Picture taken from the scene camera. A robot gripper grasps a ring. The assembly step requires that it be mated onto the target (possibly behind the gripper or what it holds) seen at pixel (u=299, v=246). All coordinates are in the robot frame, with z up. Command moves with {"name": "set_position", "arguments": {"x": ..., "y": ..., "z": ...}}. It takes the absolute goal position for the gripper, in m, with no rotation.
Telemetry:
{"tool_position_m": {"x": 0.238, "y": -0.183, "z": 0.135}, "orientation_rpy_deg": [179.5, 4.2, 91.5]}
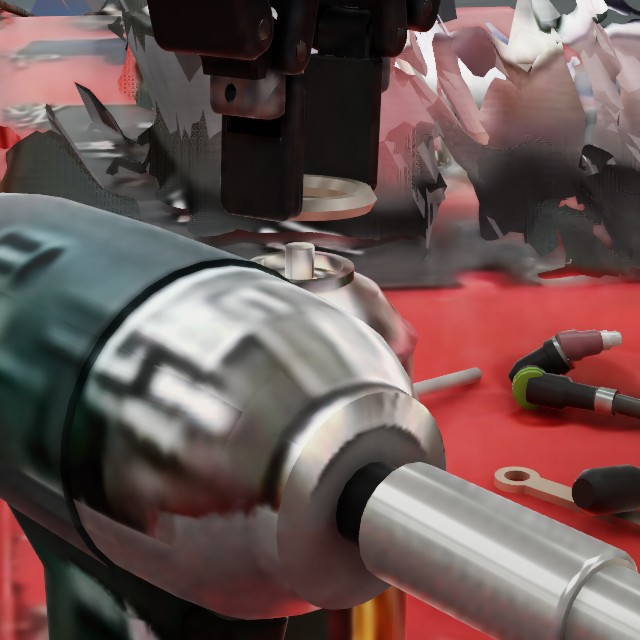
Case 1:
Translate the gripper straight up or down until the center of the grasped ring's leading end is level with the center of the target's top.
{"name": "set_position", "arguments": {"x": 0.238, "y": -0.183, "z": 0.124}}
